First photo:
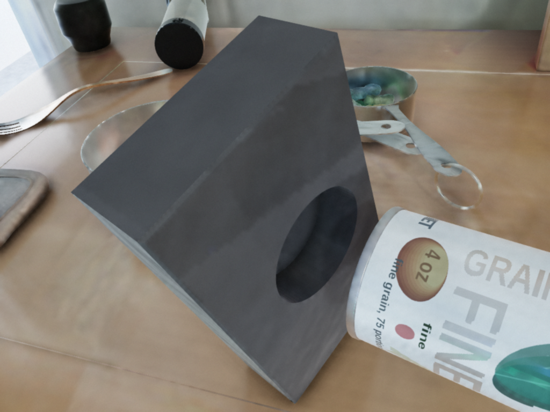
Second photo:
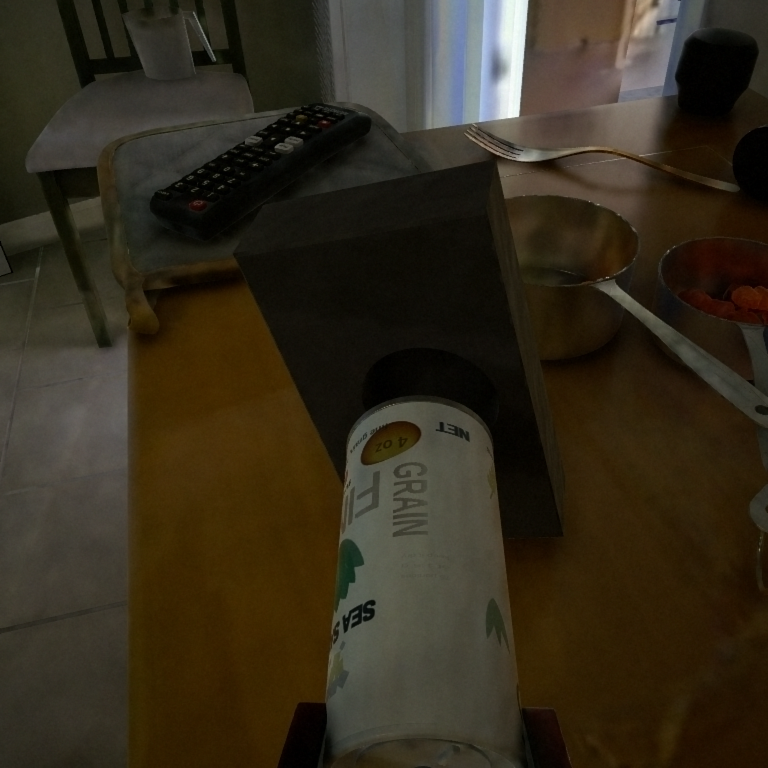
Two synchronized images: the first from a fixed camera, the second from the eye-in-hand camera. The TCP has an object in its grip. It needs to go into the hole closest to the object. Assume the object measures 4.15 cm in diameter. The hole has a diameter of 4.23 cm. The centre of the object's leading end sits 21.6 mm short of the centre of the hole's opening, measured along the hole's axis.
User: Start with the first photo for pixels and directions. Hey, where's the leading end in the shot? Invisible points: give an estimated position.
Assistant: (376, 271)

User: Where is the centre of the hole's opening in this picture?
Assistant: (319, 245)

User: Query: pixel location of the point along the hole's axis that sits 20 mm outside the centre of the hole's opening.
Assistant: (370, 273)

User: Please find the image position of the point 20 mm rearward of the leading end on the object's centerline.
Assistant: (442, 296)

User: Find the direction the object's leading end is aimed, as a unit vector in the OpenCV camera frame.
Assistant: [-0.83, -0.28, 0.48]

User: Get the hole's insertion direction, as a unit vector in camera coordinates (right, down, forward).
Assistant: [-0.73, -0.38, 0.57]

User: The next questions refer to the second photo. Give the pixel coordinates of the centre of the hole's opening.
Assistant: (429, 402)

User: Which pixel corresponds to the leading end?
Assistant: (419, 449)

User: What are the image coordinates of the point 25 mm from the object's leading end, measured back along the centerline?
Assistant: (420, 518)

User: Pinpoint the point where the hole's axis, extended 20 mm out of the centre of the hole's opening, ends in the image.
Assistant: (418, 449)

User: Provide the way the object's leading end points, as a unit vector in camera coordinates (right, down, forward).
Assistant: [0.03, -0.65, 0.76]

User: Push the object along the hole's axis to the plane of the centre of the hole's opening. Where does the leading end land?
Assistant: (430, 398)

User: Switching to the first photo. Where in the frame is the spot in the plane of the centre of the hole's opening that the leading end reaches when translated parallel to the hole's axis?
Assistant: (320, 241)

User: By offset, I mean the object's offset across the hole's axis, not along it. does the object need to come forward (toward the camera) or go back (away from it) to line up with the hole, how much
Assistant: back, 1 mm

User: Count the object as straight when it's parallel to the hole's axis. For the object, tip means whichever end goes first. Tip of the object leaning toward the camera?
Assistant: Yes

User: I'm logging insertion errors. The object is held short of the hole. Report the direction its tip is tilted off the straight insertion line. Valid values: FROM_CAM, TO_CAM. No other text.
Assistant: TO_CAM

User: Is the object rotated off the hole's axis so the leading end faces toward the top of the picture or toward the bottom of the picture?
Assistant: down

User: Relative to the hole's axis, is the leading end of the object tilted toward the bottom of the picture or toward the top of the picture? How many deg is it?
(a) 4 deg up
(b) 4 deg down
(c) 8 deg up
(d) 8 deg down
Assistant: d

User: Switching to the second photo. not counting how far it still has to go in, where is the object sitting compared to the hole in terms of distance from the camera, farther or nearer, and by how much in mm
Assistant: nearer, 2 mm
